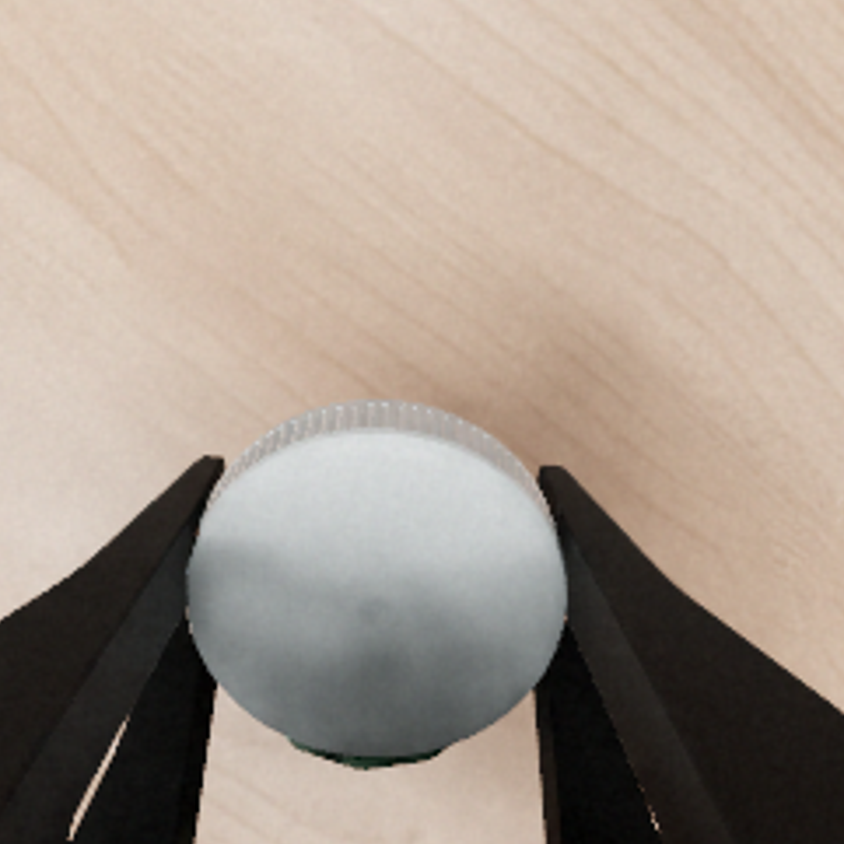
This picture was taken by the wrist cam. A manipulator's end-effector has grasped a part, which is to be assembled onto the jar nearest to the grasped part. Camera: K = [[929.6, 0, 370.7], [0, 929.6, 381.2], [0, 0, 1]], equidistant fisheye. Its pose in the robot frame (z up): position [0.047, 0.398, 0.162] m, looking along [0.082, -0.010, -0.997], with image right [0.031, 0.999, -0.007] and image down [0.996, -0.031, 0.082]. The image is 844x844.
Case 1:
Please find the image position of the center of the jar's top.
(373, 650)
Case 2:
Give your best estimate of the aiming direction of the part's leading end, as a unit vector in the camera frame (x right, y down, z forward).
[0.03, -0.30, 0.95]
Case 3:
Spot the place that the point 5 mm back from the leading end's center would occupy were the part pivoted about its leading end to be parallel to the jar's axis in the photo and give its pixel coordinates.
(377, 584)
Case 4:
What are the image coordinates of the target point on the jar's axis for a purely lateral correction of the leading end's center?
(373, 680)
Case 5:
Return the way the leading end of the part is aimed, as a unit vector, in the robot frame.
[-0.22, 0.03, -0.98]
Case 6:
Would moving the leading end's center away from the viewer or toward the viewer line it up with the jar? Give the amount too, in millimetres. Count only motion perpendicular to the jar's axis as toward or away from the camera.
13 mm away
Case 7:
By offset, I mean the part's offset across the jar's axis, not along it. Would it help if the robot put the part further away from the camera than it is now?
Yes
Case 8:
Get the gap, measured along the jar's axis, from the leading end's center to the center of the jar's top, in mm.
10
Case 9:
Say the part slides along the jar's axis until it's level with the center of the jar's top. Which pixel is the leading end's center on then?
(377, 549)
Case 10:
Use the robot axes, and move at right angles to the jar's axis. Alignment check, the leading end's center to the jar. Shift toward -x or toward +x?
+x
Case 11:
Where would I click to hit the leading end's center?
(377, 571)
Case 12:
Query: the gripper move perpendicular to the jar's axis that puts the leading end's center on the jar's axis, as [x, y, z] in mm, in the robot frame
[13.4, -0.9, 0.0]
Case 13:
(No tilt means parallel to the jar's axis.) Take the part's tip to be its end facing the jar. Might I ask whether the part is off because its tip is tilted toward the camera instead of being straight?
Yes
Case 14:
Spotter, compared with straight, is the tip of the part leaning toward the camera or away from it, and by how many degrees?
Toward the camera, 13°
